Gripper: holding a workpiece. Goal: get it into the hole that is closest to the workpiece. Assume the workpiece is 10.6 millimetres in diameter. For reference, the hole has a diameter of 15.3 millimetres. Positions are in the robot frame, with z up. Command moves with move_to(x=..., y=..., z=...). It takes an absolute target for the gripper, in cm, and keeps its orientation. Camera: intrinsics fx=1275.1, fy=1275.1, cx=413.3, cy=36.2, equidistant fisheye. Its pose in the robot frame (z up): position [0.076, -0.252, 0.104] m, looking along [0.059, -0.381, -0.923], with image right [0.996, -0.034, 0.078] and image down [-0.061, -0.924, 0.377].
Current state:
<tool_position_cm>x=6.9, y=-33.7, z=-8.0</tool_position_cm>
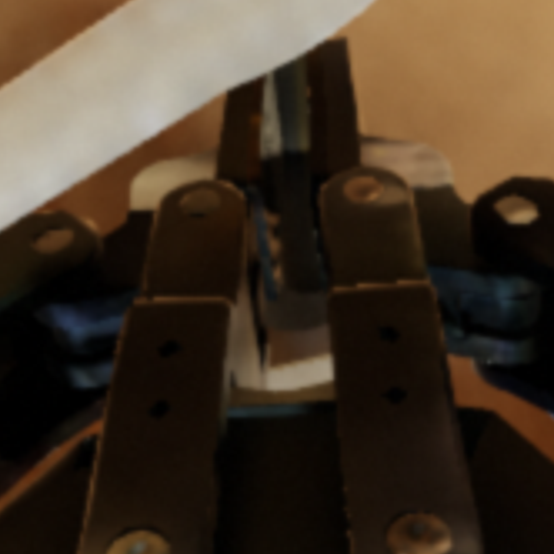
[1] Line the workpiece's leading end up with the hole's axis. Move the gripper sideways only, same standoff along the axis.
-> move_to(x=6.6, y=-33.7, z=-7.8)
